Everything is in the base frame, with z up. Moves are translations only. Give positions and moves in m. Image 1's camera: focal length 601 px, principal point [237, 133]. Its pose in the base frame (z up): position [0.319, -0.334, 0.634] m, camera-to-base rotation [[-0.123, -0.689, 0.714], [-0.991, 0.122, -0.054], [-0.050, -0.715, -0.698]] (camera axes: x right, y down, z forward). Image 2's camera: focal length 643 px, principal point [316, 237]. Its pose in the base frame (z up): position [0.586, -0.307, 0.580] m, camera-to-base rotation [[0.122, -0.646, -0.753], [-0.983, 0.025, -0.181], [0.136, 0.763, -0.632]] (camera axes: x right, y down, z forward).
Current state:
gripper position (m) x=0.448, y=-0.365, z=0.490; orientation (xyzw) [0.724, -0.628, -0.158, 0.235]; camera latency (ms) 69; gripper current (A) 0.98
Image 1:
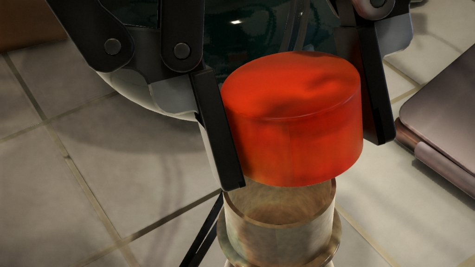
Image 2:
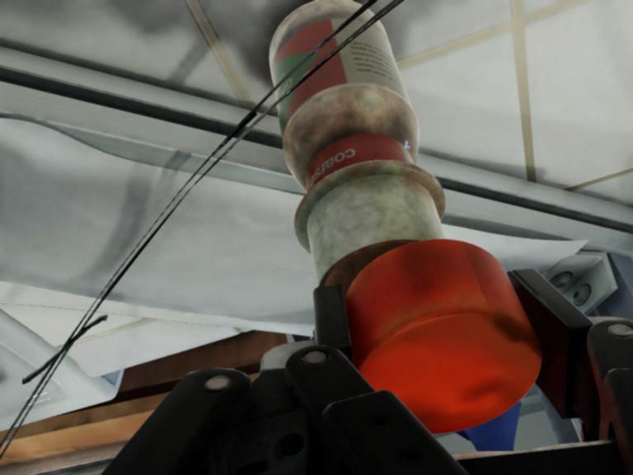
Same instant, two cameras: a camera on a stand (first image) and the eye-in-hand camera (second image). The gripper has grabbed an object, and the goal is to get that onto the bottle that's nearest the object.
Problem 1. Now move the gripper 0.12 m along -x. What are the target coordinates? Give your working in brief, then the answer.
Now at x=0.448, y=-0.365, z=0.490
Move by x=-0.120, y=0.000, z=0.000
x: 0.448 - 0.120 = 0.328
y: -0.365 + 0.000 = -0.365
z: 0.490 + 0.000 = 0.490
Answer: x=0.328, y=-0.365, z=0.490
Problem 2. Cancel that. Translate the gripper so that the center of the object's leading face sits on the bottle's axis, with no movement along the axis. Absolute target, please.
x=0.443, y=-0.358, z=0.490
